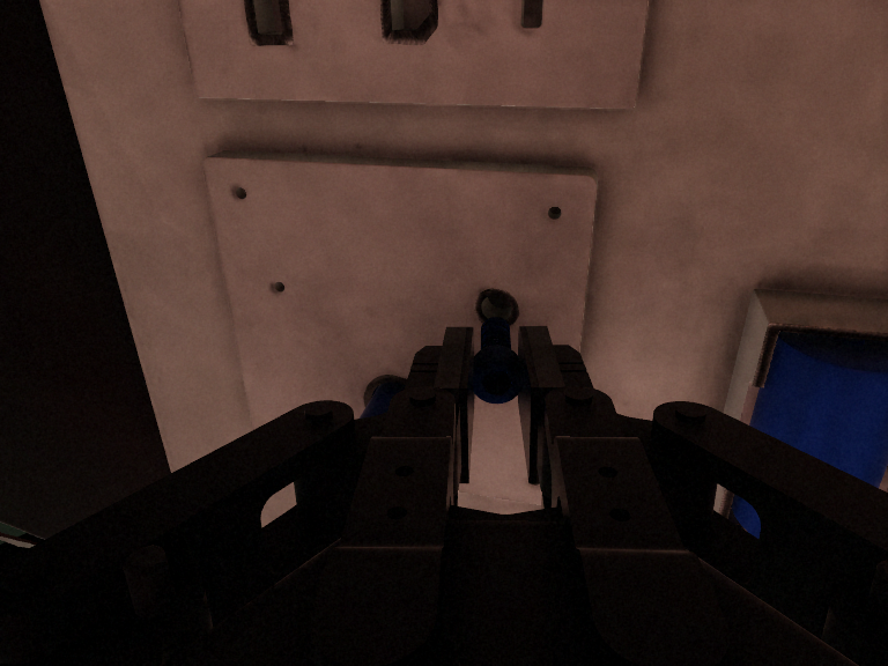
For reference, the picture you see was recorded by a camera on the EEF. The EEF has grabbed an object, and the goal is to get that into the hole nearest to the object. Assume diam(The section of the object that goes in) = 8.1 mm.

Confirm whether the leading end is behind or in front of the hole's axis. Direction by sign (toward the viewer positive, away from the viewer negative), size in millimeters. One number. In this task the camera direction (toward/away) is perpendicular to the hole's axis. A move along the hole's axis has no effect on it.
-4

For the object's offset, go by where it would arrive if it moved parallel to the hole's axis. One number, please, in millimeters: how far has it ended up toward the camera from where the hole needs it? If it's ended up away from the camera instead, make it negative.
-4 mm

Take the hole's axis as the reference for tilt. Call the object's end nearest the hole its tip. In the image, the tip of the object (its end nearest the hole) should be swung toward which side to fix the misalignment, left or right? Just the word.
right

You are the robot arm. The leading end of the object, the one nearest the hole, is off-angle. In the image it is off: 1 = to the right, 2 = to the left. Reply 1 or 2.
2

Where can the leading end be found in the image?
(495, 328)

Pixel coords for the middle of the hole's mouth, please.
(496, 309)

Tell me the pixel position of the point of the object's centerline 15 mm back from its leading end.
(495, 355)

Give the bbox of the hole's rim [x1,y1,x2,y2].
[481, 294, 511, 323]

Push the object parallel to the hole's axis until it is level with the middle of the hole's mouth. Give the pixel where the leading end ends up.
(497, 322)
